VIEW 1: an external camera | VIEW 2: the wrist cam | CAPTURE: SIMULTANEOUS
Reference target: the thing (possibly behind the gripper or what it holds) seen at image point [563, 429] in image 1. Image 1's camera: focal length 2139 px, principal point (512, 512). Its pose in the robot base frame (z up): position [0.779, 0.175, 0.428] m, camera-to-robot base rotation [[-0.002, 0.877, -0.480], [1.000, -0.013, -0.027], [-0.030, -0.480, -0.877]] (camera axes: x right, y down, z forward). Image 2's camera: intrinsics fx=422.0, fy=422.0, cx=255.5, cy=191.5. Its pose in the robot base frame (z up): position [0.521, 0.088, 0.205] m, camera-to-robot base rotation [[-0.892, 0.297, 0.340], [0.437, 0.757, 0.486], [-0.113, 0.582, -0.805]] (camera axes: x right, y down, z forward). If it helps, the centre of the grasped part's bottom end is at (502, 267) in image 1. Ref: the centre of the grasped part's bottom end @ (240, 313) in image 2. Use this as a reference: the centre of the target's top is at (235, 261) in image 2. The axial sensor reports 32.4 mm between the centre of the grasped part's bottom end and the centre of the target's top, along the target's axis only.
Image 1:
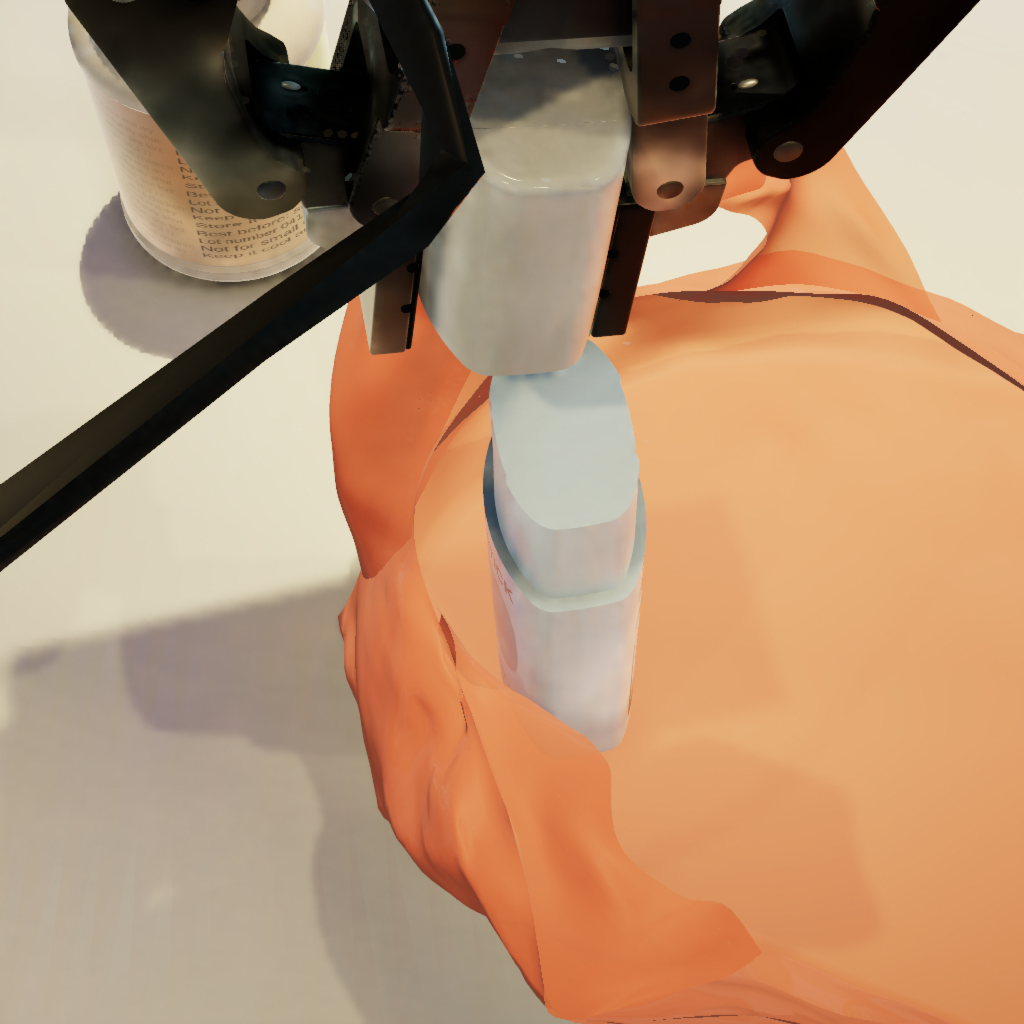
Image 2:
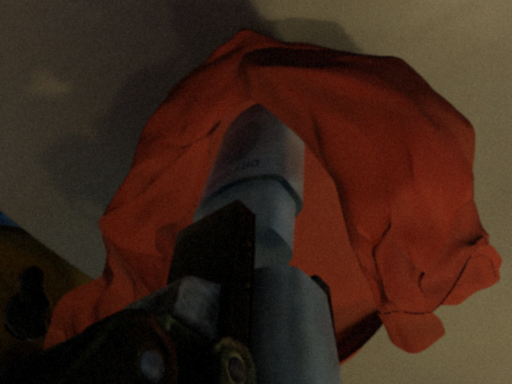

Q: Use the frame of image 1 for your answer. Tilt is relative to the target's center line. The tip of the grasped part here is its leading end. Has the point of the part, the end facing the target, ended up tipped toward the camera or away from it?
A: Toward the camera
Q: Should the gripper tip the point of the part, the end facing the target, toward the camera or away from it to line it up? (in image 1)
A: Away from it
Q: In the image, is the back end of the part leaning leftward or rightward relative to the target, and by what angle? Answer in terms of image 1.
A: Rightward, 7°
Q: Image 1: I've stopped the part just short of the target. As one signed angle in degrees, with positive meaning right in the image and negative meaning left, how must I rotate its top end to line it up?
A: -7°
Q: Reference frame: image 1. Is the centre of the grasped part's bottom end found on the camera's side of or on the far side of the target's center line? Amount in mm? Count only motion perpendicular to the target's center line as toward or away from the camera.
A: far side, 12 mm
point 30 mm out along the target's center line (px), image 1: (561, 336)
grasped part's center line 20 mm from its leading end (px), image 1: (513, 186)
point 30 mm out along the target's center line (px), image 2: (220, 335)
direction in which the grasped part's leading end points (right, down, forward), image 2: [-0.02, -0.64, 0.76]
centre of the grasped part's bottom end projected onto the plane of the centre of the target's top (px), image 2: (254, 232)
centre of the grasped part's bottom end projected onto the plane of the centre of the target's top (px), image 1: (508, 372)
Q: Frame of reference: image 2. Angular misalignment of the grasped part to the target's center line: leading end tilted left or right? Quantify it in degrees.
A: left, 8°
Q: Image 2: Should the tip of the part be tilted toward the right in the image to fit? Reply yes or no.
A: yes
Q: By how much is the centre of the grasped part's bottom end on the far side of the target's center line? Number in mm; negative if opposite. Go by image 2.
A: -15
